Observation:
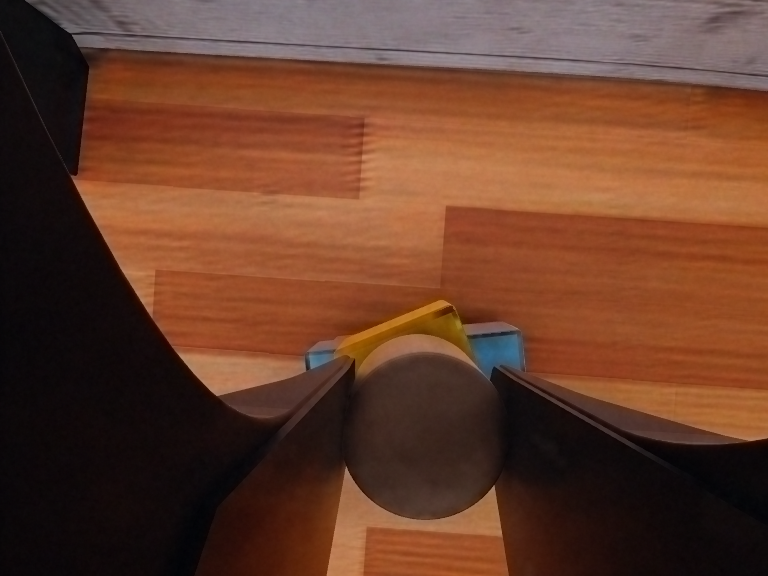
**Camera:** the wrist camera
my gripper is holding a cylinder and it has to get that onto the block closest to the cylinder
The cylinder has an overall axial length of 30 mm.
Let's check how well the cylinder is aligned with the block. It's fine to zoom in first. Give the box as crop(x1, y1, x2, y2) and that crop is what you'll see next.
crop(260, 190, 580, 510)
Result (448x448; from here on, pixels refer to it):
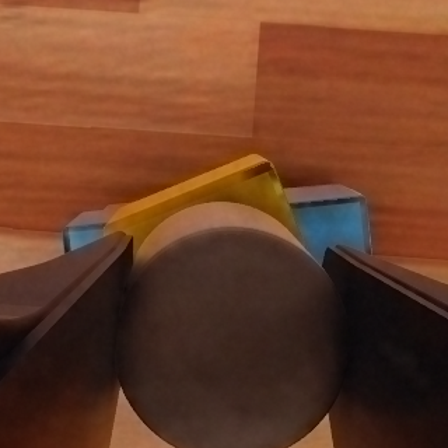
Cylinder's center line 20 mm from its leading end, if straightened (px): (225, 324)

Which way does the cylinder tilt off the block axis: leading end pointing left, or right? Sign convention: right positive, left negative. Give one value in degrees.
0

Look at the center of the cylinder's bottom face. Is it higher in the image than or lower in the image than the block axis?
Lower

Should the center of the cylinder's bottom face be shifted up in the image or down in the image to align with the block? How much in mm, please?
1.8 mm up
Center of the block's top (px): (219, 277)
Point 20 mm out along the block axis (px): (224, 303)
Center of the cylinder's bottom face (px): (220, 294)

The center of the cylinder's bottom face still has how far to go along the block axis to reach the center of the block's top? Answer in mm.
Hard to tell from nearly end-on: about 0 to 8 mm. A side view would help.
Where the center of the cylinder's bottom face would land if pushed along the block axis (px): (219, 288)
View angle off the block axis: 11°
